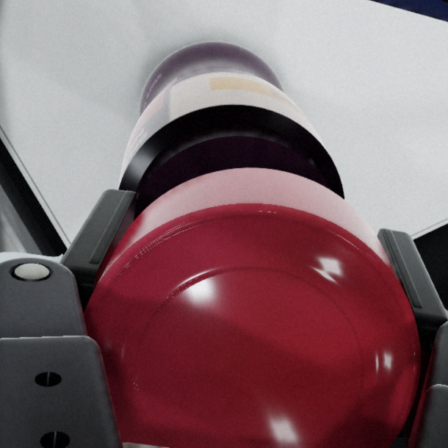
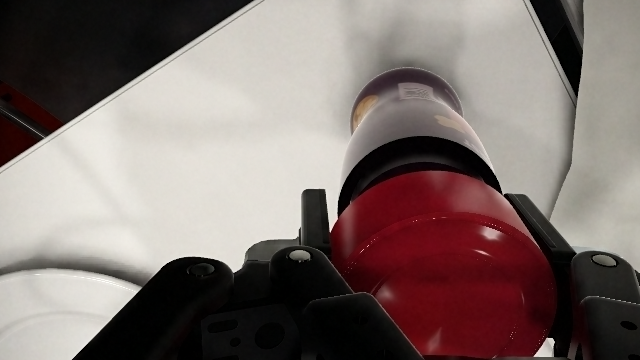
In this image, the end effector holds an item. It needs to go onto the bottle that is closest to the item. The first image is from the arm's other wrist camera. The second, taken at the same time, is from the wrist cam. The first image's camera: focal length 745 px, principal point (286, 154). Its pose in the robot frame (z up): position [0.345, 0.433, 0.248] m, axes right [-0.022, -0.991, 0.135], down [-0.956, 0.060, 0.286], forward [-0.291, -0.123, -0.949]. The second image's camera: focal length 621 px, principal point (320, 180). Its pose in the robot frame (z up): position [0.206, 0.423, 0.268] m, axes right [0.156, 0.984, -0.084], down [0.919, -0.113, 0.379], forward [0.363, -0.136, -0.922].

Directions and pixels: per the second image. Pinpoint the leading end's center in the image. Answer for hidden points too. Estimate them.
(424, 262)

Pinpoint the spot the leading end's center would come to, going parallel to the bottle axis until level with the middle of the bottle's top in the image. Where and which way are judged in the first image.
(240, 253)

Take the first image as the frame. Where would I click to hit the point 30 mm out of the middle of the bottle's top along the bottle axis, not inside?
(249, 311)

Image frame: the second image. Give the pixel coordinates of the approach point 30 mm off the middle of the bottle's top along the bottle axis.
(431, 289)

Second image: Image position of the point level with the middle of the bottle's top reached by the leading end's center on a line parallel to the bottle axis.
(418, 221)

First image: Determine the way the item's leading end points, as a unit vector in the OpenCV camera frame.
[-0.04, -0.23, 0.97]

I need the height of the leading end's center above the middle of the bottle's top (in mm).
22.7

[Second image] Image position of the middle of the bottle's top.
(422, 231)

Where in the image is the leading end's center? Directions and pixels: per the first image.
(250, 307)

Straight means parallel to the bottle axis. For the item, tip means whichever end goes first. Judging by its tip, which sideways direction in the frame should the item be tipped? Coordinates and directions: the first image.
Left

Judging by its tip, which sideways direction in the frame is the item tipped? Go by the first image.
Right

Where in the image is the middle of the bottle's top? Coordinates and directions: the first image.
(236, 238)

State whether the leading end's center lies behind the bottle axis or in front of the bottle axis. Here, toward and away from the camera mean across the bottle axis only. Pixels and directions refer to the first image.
Behind

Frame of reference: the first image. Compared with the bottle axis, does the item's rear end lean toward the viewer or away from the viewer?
Toward

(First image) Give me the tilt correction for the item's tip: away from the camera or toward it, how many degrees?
Toward the camera, 4°

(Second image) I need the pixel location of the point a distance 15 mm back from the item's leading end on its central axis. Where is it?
(435, 298)

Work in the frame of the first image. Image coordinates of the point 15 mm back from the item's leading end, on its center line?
(249, 349)

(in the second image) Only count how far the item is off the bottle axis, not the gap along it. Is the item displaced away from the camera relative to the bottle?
No

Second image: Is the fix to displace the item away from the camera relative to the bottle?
Yes

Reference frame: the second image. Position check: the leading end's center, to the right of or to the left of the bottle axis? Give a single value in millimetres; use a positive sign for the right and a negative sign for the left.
-0.6
